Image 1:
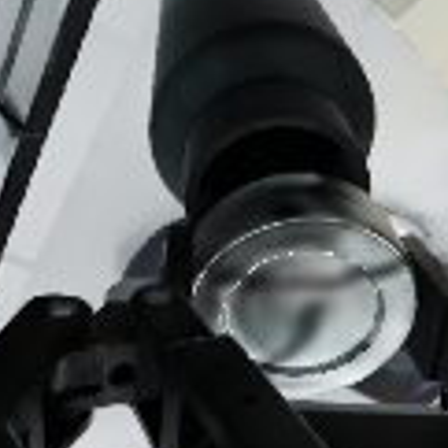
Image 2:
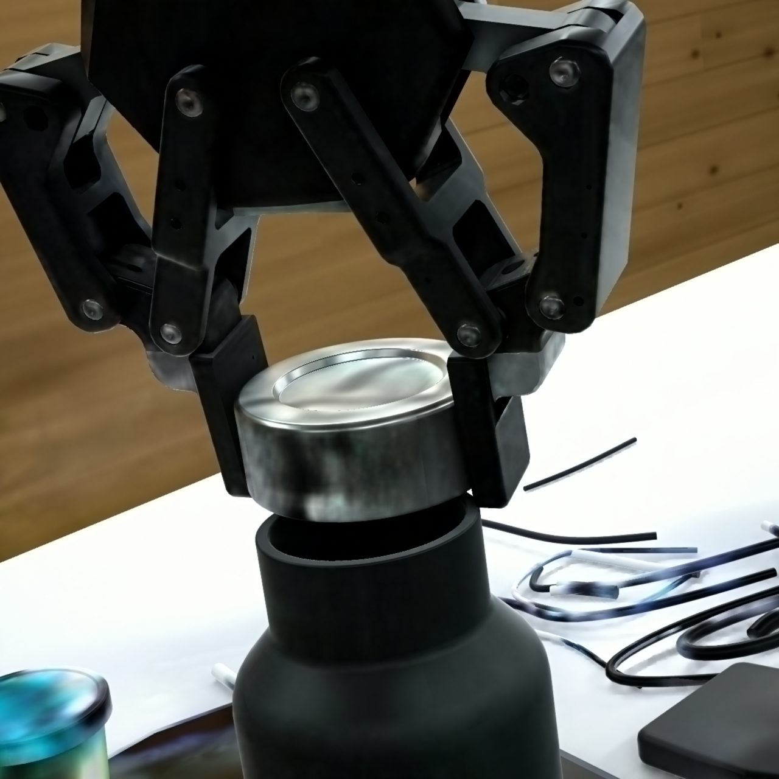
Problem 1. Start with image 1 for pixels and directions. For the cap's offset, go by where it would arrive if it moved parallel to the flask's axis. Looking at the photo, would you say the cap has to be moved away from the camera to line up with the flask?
No
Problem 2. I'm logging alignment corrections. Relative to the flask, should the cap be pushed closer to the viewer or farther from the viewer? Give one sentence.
It should be pushed closer to the viewer.
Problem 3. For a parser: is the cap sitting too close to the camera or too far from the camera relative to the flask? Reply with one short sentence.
It is too far from the camera.
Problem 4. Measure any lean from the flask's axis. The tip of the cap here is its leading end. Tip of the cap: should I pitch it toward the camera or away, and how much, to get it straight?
Toward, 3°
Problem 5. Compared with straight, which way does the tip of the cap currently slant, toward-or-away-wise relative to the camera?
Away from the camera
